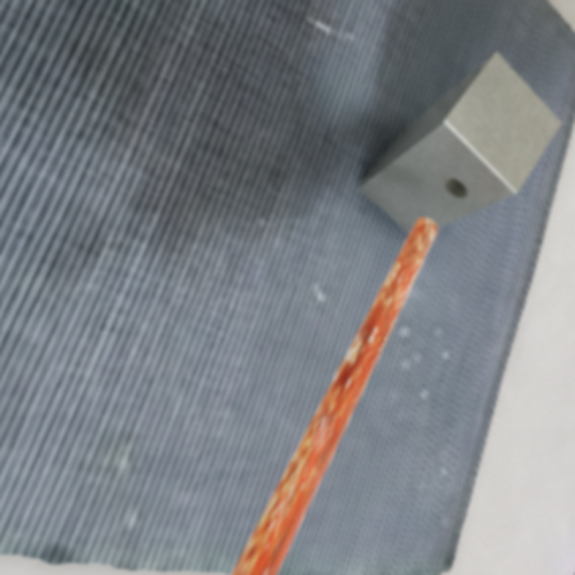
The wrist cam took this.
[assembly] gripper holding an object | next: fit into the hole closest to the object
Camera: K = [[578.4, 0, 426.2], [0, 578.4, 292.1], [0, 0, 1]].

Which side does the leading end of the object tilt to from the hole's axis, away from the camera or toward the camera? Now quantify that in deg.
Away, 23 deg
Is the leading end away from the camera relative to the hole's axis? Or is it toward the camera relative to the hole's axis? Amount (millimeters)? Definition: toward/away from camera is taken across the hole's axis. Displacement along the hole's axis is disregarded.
Toward, 3.2 mm
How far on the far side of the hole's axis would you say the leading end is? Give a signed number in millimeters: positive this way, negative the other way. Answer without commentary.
-3.2
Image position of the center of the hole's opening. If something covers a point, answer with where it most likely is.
[455, 188]
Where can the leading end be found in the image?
[426, 226]
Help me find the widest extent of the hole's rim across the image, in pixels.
27 px
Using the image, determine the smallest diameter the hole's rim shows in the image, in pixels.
15 px
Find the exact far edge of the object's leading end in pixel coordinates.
[422, 234]
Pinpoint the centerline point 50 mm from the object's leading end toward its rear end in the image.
[380, 320]
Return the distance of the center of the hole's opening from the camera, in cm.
22.7 cm
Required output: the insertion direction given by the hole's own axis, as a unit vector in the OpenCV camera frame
[0.51, -0.77, 0.38]
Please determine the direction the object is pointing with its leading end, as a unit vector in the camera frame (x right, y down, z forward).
[0.28, -0.65, 0.70]
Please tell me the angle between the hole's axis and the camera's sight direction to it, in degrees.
58 deg
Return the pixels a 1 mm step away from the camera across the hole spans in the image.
1.4
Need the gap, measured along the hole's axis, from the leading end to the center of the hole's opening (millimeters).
22.6 mm
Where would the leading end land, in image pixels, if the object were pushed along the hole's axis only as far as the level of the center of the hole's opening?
[457, 183]
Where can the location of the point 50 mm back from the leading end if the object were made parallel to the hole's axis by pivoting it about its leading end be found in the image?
[349, 336]
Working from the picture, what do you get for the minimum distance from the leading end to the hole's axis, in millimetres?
3.2 mm
